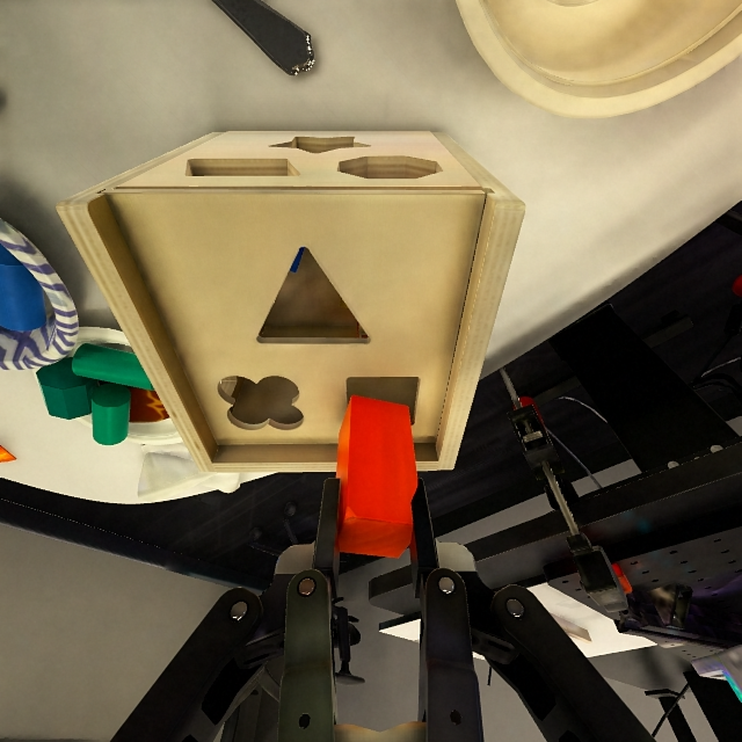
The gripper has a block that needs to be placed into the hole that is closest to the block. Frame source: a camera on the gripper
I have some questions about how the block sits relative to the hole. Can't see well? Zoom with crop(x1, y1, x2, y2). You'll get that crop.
crop(300, 340, 540, 580)
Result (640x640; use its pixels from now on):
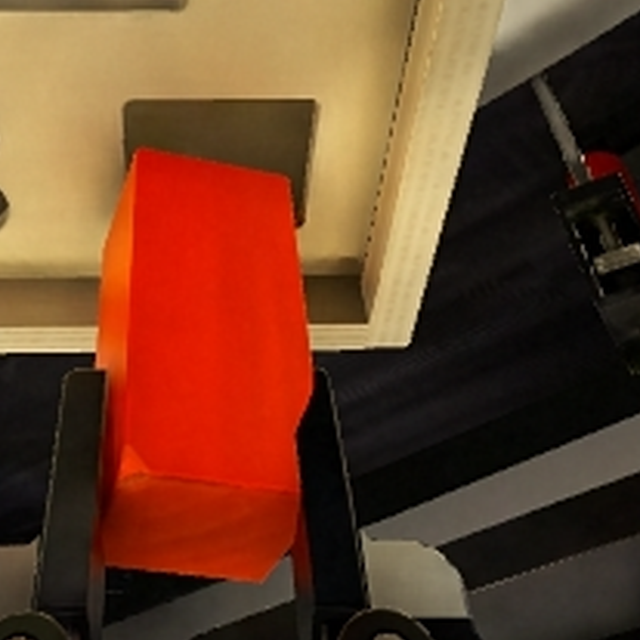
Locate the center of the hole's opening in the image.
[218, 169]
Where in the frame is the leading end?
[193, 211]
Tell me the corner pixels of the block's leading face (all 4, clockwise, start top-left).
[137, 144], [290, 173], [241, 270], [102, 246]
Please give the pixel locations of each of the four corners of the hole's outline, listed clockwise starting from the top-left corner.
[122, 100], [320, 99], [303, 229], [129, 230]
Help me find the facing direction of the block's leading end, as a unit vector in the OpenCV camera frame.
[-0.02, -0.65, 0.76]
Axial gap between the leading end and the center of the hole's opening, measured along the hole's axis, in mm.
4.3 mm
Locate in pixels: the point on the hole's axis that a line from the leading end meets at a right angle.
[219, 186]
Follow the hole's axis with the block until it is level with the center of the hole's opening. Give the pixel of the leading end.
[192, 194]
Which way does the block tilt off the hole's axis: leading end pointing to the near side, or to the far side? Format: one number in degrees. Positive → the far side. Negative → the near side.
0
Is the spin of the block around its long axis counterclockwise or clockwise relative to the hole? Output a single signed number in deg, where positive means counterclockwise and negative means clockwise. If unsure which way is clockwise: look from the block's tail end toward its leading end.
-15
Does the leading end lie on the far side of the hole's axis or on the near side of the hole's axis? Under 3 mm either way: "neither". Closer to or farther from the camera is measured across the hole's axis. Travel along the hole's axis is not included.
far side
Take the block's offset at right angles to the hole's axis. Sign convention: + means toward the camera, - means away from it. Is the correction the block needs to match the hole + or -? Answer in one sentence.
The correction is +.
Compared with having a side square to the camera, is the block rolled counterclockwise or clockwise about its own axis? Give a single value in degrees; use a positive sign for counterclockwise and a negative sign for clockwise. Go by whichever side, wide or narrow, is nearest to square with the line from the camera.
-17
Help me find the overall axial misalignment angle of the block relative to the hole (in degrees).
0
